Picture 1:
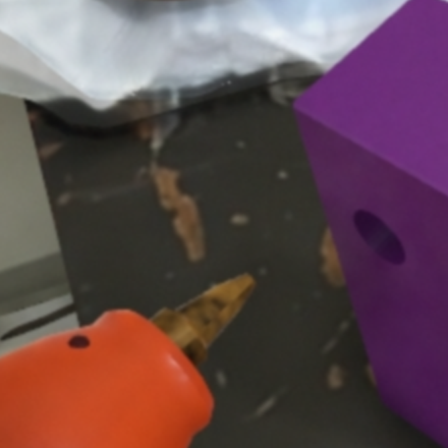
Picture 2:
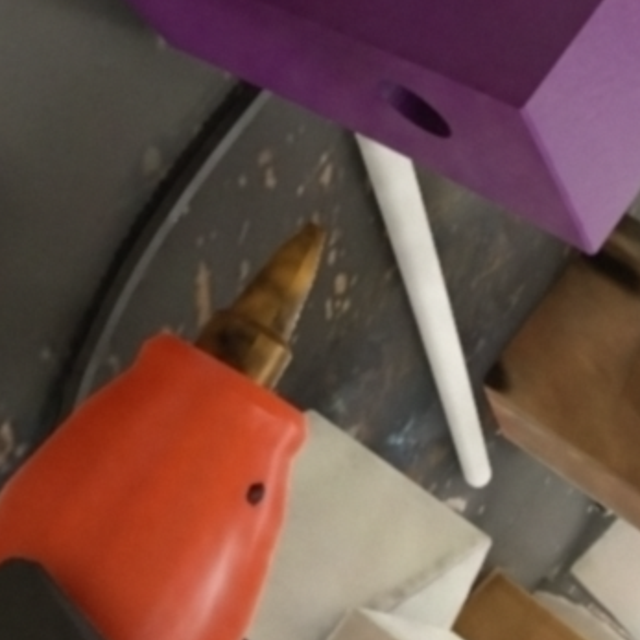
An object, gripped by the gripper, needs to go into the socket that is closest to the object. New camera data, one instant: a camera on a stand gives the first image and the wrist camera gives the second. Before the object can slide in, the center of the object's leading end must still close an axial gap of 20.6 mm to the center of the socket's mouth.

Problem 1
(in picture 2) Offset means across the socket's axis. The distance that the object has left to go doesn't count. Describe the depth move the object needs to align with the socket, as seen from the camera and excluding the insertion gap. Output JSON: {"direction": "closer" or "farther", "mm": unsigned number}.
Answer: {"direction": "farther", "mm": 9.1}
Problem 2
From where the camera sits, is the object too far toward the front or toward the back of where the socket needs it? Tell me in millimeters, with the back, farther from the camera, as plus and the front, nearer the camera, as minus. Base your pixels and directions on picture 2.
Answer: -9.1 mm
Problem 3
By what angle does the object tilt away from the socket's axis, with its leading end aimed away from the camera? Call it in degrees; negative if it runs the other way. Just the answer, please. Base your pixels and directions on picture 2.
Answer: 3
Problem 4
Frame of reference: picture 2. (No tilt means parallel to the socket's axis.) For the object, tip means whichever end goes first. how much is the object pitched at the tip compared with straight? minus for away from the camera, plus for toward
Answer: -3°
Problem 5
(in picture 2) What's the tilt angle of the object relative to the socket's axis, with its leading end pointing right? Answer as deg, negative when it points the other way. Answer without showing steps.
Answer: -6
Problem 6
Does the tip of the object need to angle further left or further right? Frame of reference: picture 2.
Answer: Further right
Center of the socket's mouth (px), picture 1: (379,237)
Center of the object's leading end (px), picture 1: (250,279)
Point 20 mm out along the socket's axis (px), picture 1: (293,320)
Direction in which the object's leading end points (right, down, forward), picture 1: [0.68, -0.64, 0.36]
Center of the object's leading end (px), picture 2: (316,226)
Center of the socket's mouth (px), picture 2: (413,108)
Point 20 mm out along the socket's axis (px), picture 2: (317,235)
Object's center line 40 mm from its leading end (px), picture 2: (134,534)
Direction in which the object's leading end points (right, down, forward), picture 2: [0.51, -0.86, -0.01]
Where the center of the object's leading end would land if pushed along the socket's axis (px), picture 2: (422,88)
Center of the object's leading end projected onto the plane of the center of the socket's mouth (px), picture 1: (339,196)
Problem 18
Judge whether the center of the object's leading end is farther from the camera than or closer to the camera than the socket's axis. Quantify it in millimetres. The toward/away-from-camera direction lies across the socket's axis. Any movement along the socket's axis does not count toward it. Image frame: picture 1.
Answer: Farther, 0.4 mm
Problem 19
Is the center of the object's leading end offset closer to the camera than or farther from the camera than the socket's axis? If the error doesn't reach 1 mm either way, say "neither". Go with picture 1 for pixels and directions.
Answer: neither
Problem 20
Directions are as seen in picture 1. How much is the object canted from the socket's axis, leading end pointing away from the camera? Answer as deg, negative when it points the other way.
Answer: 6
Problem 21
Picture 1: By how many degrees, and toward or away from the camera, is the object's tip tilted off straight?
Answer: 6 degrees, away from the camera.
